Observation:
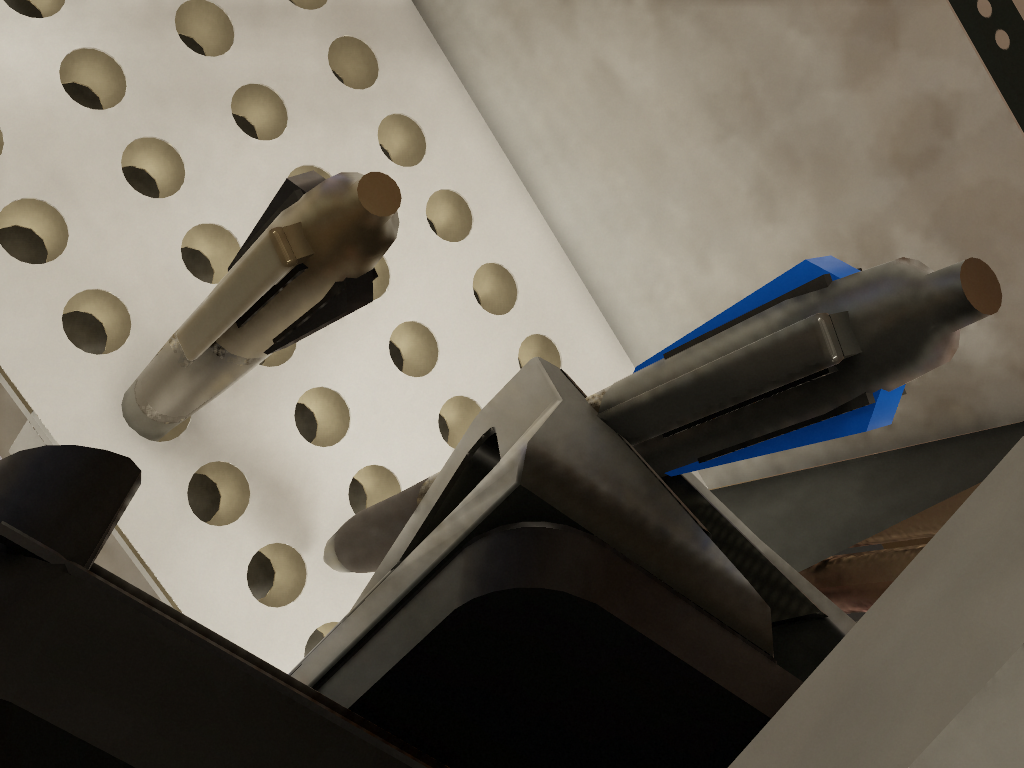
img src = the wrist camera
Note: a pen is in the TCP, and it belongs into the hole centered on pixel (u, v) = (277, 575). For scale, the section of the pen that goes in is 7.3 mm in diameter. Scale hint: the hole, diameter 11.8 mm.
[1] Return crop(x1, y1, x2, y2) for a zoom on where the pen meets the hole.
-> crop(160, 440, 430, 710)
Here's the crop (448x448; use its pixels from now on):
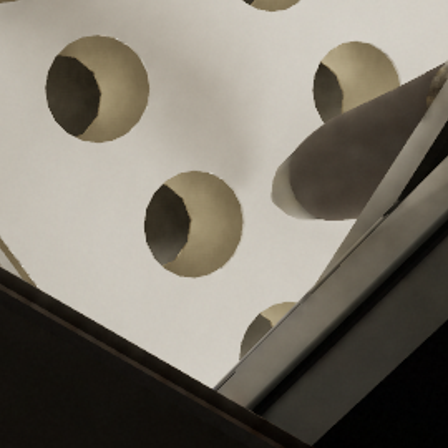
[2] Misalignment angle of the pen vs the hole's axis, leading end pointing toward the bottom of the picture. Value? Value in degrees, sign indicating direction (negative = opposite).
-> 7
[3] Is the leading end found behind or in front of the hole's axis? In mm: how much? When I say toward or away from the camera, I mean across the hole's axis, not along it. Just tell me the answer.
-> behind, 6.6 mm
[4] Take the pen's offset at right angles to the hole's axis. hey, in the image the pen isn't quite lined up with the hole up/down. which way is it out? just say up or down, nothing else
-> up
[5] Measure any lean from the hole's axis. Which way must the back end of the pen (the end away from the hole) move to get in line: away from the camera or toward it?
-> Away from the camera
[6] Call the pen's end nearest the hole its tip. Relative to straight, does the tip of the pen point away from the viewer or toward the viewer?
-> away
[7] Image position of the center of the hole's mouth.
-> (195, 224)
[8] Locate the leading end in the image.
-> (281, 196)
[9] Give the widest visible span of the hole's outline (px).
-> 108 px
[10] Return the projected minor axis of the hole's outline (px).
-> 100 px
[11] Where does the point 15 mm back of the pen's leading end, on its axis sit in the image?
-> (332, 175)
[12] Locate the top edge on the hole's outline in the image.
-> (193, 170)
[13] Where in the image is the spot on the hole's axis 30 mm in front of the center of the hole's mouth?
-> (306, 219)
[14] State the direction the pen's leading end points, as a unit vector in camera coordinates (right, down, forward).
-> [-0.49, 0.28, 0.83]
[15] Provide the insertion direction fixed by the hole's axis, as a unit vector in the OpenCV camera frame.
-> [-0.54, 0.16, 0.82]
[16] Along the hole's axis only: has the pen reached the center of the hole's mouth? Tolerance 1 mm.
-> no
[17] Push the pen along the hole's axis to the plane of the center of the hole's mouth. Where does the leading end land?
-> (249, 198)
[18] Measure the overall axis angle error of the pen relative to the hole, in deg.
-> 8 deg
